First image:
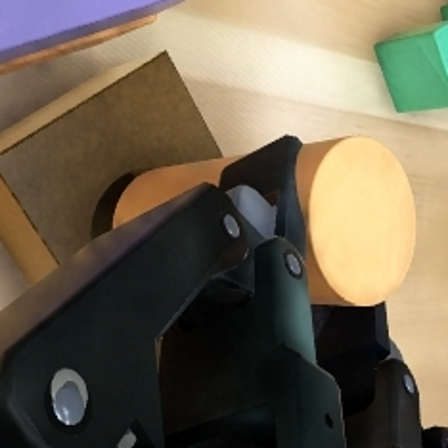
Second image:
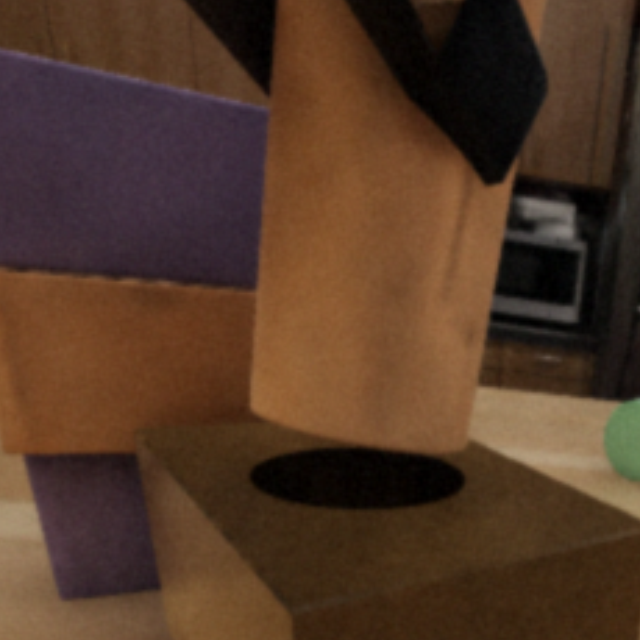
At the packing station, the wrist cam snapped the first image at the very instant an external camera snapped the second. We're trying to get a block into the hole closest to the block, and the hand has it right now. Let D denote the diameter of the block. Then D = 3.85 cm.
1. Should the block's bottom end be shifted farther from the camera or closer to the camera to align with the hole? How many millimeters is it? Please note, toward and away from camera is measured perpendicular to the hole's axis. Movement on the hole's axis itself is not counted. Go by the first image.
closer, 0.4 mm
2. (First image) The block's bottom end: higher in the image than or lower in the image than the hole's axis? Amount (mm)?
higher, 0.2 mm
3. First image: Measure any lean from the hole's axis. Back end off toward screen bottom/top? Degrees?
Toward screen top, 5°
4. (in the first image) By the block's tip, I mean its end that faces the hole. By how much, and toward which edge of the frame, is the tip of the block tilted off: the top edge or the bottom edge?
5° toward the bottom edge
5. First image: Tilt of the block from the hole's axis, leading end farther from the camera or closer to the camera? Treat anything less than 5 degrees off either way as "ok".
closer
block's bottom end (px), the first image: (165, 230)
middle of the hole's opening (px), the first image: (150, 229)
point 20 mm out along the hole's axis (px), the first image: (182, 233)
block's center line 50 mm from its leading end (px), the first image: (285, 224)
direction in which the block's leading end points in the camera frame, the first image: [-0.66, 0.09, 0.74]
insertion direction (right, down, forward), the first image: [-0.56, 0.01, 0.83]
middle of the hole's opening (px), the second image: (363, 474)
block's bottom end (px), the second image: (364, 427)
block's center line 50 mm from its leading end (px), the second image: (402, 126)
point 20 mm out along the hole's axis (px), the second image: (360, 368)
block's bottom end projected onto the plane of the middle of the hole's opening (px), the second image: (365, 474)
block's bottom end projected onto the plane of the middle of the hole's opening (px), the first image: (151, 229)
